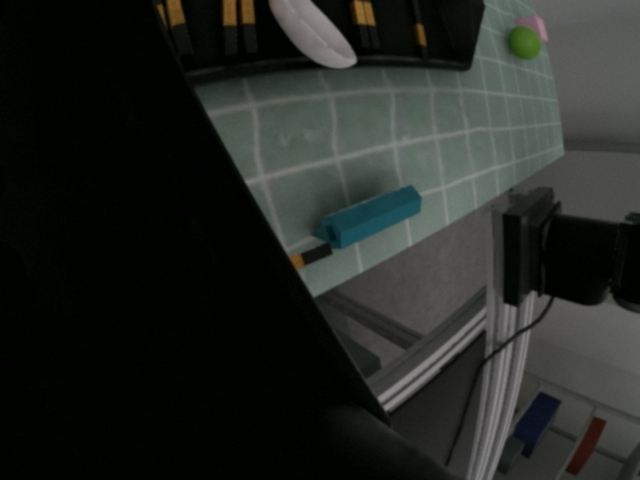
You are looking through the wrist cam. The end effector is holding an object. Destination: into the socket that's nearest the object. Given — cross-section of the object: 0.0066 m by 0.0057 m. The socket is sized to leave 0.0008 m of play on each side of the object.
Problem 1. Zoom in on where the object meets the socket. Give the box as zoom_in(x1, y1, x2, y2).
zoom_in(270, 190, 370, 290)
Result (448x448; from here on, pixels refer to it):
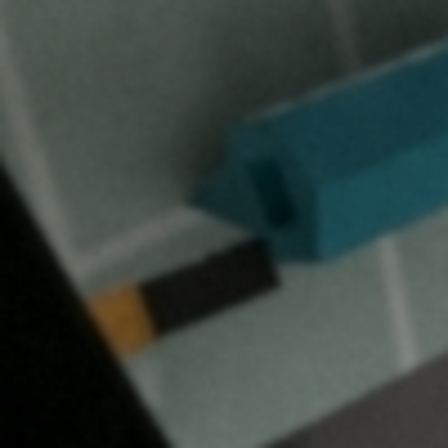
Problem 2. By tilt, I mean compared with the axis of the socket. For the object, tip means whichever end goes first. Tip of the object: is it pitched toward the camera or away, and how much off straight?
Away, 10.9°
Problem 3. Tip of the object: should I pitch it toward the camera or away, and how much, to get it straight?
Toward, 10.9°
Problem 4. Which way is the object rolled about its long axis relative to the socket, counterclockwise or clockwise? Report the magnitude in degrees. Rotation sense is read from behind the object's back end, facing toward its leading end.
Unclear from this view: probably between 16.0 deg clockwise and 19.0 deg counterclockwise. A closer look or another angle would help.
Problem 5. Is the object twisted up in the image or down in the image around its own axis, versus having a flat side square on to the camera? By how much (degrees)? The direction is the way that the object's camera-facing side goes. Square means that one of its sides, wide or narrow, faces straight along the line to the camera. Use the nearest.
Hard to tell from this view: somewhere between 10.0 deg up and 25.0 deg down. I'd look again from closer, or from another side.
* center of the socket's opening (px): (273, 194)
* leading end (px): (263, 263)
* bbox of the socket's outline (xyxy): [245, 156, 301, 230]
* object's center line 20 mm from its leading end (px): (114, 323)
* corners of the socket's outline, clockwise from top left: (245, 161), (276, 156), (301, 228), (269, 230)
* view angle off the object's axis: 53.1 deg
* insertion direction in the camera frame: [0.83, -0.36, 0.43]
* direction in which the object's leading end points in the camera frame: [0.76, -0.28, 0.59]
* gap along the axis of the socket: 4.4 mm
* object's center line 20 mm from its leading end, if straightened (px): (103, 335)
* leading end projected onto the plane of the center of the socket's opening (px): (295, 248)
